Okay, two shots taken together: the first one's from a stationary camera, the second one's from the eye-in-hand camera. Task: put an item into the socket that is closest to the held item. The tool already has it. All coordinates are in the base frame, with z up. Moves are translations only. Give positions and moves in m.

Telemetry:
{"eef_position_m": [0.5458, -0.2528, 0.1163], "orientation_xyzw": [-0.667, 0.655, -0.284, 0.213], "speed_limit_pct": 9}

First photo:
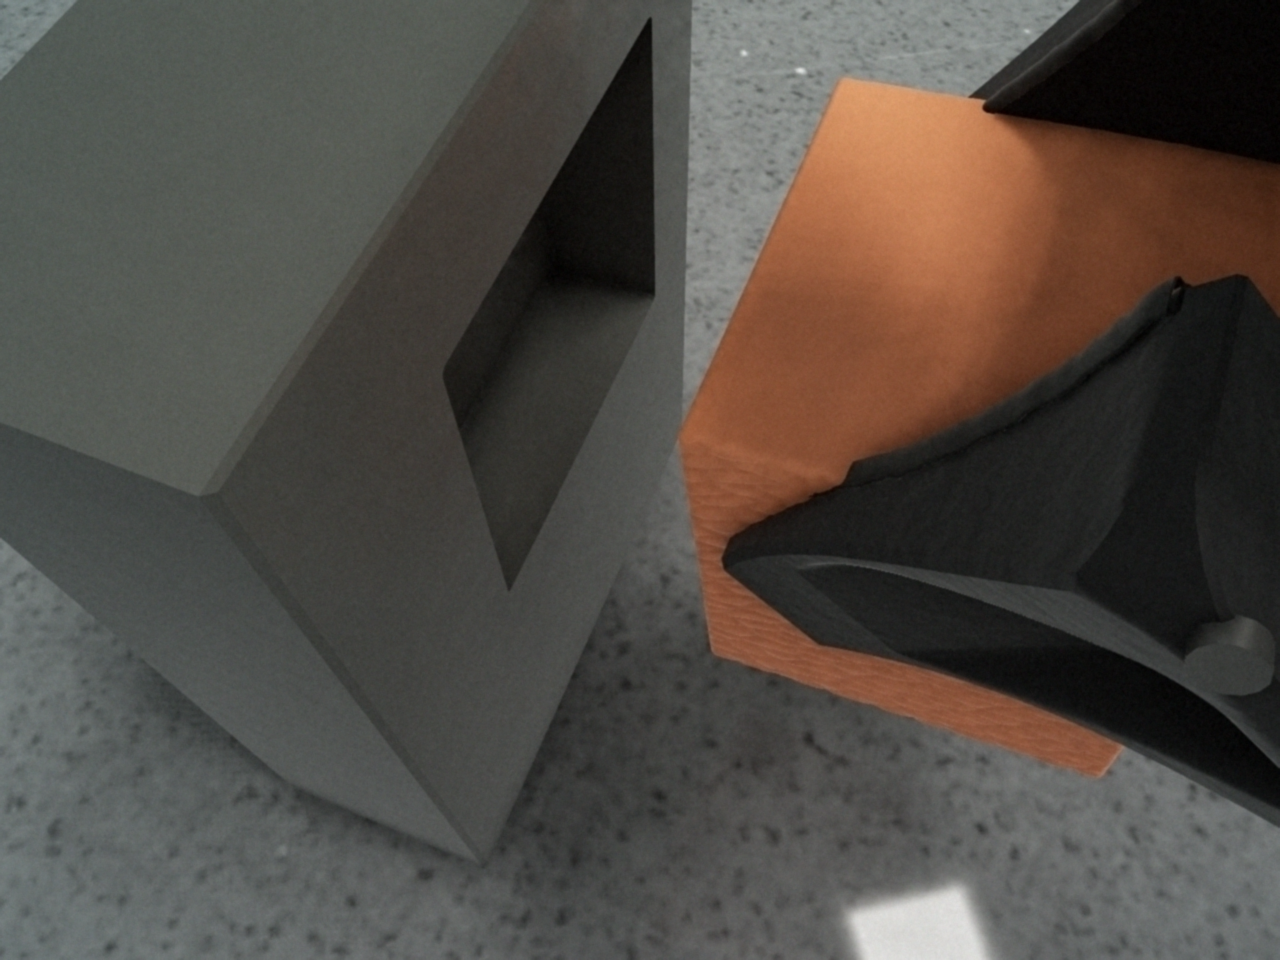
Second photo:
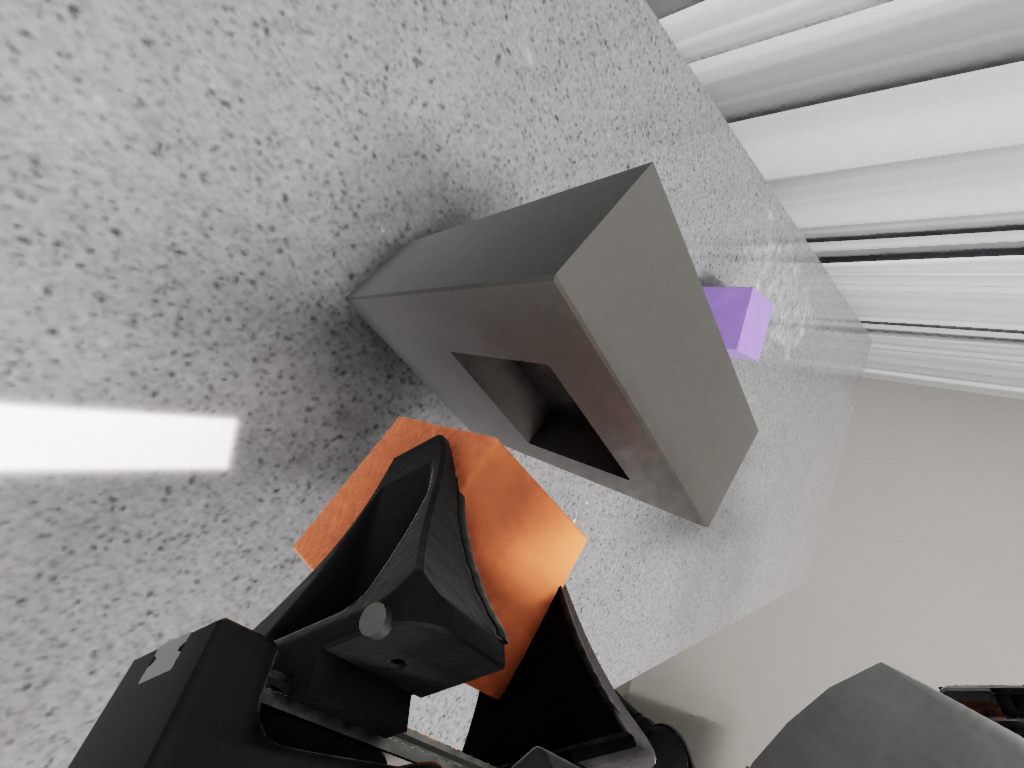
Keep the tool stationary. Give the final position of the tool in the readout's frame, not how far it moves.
[0.5458, -0.2528, 0.1163]
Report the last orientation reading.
[-0.667, 0.655, -0.284, 0.213]
